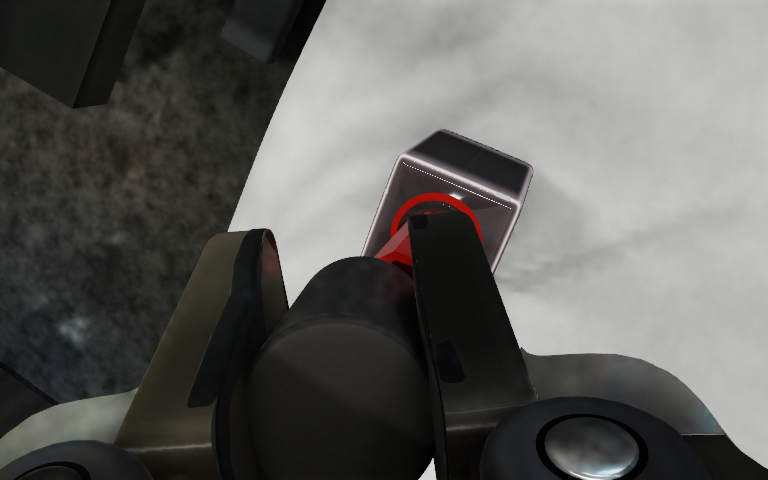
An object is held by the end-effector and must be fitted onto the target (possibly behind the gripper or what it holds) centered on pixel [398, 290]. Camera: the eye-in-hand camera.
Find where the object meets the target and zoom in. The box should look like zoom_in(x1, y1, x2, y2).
zoom_in(80, 100, 460, 480)
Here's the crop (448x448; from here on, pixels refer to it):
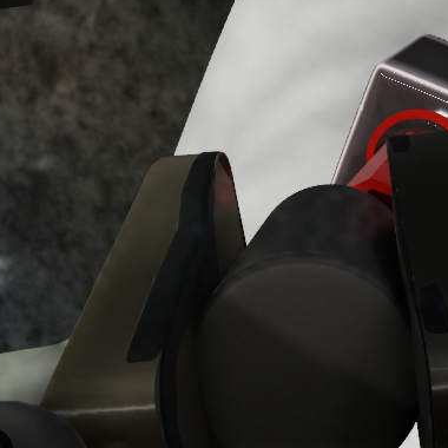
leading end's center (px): (332, 260)
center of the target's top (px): (375, 224)
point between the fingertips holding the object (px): (317, 234)
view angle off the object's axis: 13°
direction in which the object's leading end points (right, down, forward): [0.02, -0.12, 0.99]
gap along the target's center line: 22.8 mm
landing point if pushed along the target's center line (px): (376, 198)
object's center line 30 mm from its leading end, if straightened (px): (229, 403)
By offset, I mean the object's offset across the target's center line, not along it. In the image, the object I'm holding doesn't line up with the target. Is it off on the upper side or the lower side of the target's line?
upper
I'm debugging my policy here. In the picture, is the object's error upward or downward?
Upward
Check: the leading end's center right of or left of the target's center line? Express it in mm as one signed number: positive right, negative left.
0.2
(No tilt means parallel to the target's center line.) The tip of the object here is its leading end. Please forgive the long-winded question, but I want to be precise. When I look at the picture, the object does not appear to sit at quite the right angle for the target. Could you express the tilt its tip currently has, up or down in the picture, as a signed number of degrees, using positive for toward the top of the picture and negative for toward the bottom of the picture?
-9°
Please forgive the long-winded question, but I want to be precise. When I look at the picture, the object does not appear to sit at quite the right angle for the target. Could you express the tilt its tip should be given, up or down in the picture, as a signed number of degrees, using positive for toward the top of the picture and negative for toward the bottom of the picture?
+9°
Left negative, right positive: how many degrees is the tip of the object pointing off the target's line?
-12°
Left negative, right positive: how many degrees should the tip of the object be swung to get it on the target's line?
12°
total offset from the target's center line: 3.6 mm
